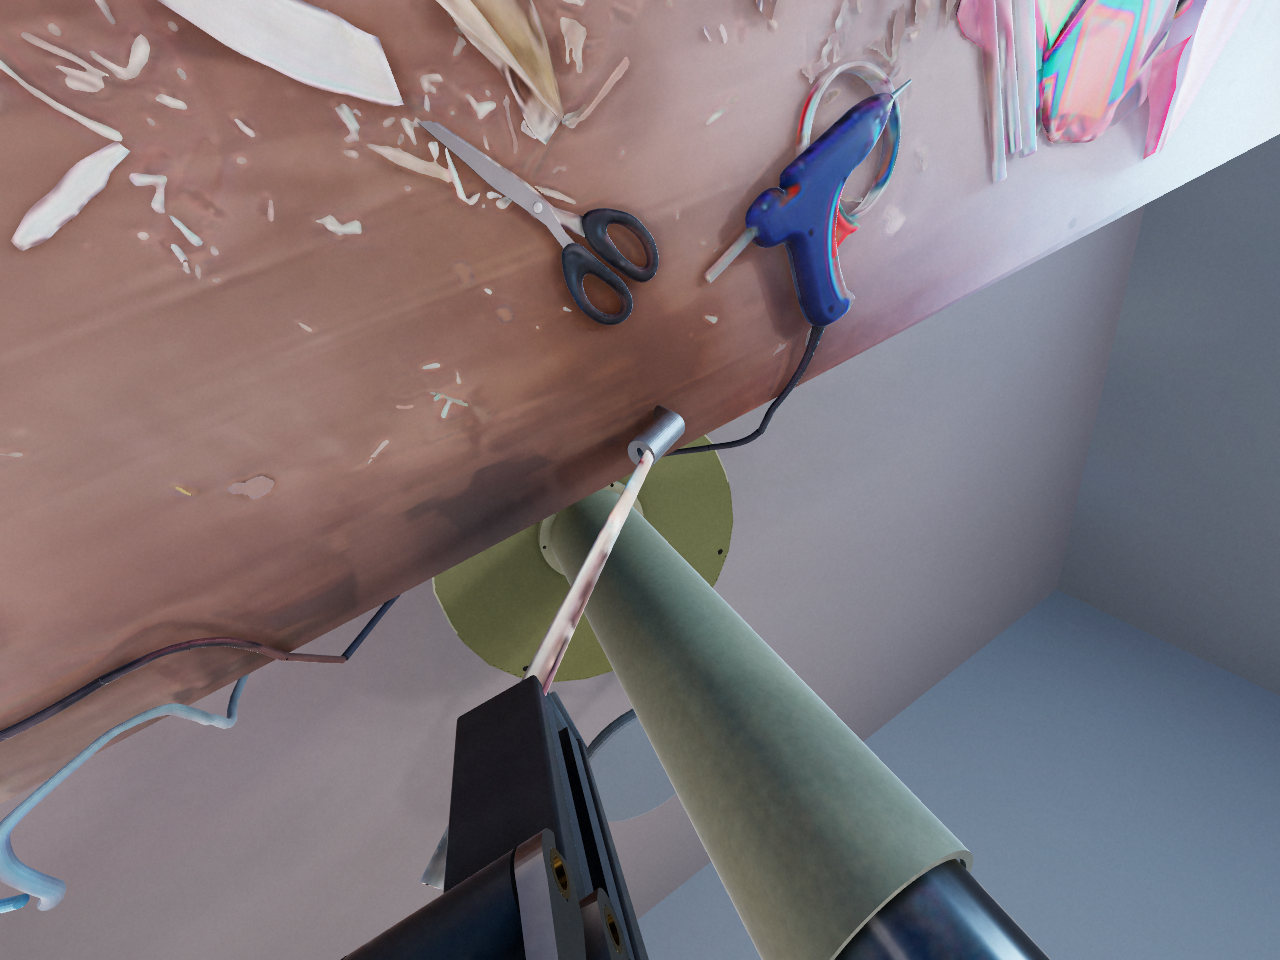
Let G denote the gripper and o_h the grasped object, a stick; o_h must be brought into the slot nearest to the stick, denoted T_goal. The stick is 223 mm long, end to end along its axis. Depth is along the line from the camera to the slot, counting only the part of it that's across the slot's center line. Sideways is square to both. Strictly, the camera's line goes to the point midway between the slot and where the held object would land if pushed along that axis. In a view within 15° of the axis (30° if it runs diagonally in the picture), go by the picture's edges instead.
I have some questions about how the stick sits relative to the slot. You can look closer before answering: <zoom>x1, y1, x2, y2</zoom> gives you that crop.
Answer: <zoom>590, 420, 690, 520</zoom>
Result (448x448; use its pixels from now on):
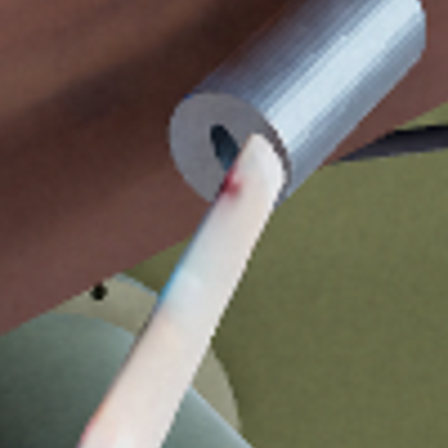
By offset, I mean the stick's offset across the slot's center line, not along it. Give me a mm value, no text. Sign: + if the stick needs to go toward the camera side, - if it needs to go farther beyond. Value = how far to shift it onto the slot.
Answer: -7.7
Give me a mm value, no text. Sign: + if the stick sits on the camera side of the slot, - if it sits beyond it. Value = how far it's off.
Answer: 7.7
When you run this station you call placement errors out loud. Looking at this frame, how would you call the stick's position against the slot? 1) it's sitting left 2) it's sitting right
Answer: 2
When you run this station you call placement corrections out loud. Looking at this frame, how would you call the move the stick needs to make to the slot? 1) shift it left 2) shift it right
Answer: 1
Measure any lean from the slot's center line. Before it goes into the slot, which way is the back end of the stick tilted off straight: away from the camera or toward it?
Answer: The back end is tilted 16° toward the camera.
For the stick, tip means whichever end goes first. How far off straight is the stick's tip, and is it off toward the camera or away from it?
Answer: 16°, away from the camera
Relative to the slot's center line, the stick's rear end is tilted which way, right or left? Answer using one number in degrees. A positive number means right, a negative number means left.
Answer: +9
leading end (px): (266, 157)
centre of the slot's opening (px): (229, 154)
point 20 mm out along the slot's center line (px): (158, 225)
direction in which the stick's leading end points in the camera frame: [0.23, -0.48, 0.85]
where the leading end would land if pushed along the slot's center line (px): (276, 147)
